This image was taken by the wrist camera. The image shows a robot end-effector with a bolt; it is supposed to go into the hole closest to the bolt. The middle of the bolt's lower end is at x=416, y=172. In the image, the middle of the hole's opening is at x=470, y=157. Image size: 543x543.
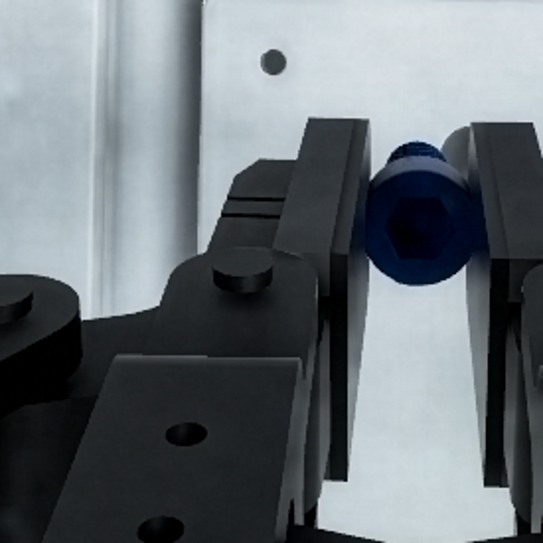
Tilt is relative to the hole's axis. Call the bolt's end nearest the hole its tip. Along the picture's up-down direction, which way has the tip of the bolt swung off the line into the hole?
Upward
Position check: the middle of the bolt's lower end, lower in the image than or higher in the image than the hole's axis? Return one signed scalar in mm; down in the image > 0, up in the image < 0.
-1
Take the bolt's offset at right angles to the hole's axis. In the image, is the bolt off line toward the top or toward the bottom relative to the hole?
Toward the top
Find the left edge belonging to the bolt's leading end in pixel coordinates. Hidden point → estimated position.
x=383, y=172
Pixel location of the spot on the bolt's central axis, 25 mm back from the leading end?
x=419, y=221
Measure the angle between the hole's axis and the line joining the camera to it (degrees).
7.5°
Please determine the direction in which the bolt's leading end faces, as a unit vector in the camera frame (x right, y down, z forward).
[0.04, -0.07, 1.00]
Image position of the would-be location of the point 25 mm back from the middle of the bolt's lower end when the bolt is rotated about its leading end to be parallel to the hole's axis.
x=416, y=204
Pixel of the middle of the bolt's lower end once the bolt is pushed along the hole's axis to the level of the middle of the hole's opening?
x=416, y=147
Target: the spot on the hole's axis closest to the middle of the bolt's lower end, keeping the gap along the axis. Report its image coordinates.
x=479, y=184
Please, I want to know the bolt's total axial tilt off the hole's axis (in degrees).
4.2°
